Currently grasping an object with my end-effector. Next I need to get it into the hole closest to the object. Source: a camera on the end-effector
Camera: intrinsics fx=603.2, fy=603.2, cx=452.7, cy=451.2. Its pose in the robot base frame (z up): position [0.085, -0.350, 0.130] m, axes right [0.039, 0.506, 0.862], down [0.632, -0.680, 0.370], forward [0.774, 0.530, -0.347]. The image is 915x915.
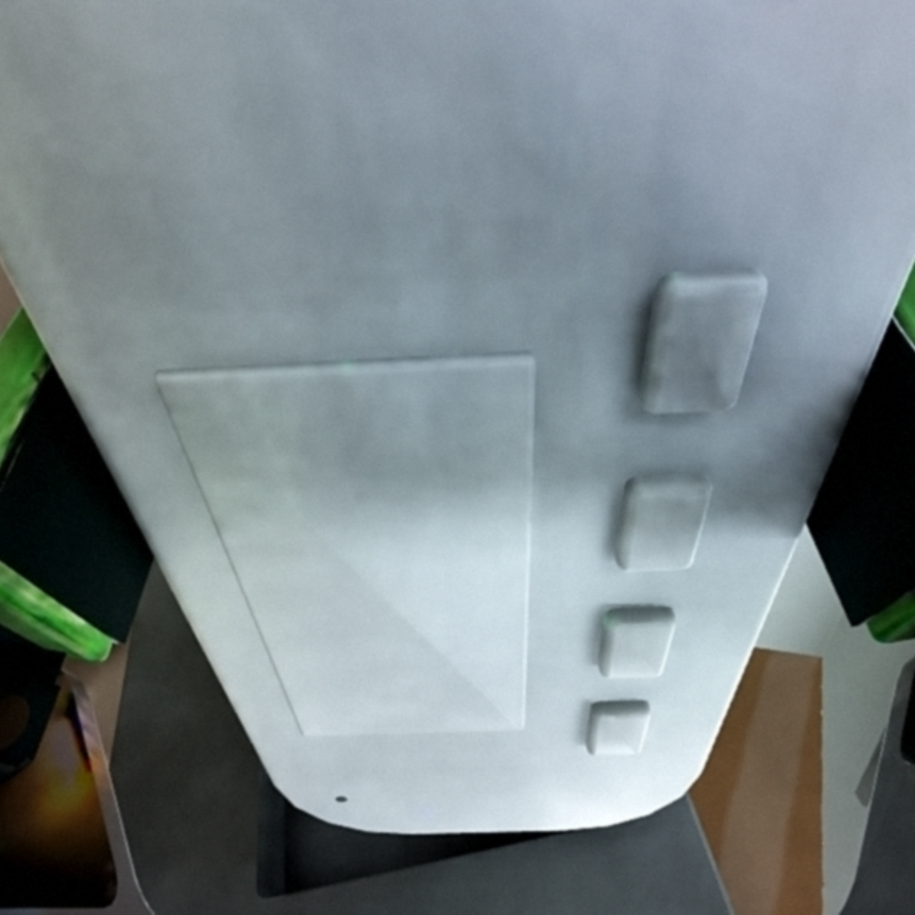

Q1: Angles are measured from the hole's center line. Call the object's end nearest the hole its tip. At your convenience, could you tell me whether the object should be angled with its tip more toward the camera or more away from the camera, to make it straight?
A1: Away

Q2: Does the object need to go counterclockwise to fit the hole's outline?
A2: Yes

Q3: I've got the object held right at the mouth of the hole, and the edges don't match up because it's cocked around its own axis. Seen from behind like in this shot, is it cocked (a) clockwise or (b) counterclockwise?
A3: a

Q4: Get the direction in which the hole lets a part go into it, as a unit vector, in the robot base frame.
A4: [1.00, 0.00, 0.00]

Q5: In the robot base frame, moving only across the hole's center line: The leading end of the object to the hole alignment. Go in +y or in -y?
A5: -y

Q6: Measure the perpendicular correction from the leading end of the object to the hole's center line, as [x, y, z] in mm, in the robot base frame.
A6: [0.0, -8.6, -13.4]

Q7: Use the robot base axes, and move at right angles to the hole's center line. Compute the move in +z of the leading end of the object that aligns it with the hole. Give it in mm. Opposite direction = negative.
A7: -13

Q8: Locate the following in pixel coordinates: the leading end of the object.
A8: (481, 684)

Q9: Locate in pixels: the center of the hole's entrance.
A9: (414, 704)

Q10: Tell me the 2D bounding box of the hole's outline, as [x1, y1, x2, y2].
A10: [256, 561, 606, 901]

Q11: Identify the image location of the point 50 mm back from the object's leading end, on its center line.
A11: (473, 521)

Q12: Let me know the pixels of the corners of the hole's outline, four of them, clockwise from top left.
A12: (262, 610), (529, 561), (606, 824), (256, 901)

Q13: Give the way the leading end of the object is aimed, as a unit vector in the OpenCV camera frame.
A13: [0.06, 0.79, 0.61]

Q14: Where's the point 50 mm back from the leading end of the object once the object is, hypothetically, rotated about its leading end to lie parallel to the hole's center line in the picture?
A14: (480, 578)

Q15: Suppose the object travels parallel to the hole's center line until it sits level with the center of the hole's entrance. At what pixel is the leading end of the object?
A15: (481, 700)
